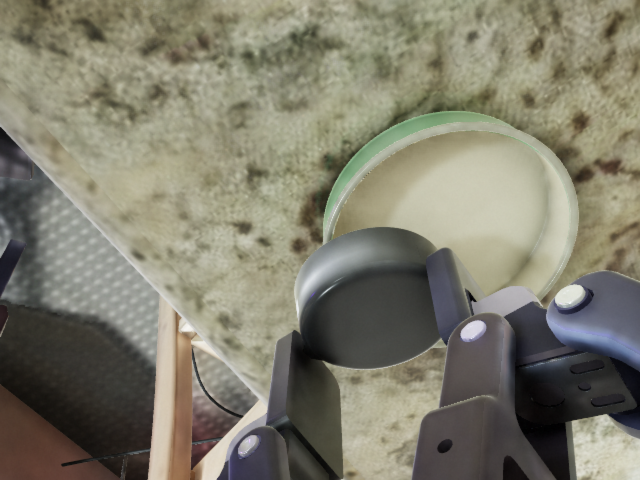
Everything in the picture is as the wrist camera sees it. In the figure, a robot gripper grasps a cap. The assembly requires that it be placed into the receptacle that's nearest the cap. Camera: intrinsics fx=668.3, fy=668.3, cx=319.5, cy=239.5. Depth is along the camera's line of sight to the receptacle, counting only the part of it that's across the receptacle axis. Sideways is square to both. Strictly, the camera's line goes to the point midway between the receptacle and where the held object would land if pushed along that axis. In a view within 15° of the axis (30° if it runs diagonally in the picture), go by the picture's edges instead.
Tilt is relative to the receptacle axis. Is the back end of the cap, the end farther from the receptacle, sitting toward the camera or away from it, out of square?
Away from it
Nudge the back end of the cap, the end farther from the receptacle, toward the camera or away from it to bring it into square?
Toward the camera
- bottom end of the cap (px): (369, 282)
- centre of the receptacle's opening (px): (452, 247)
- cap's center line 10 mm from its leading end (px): (377, 311)
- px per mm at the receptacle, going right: 3.6
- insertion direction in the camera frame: [-0.12, -0.51, 0.85]
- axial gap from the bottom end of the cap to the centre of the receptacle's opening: 12.5 mm
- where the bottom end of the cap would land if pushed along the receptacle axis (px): (361, 257)
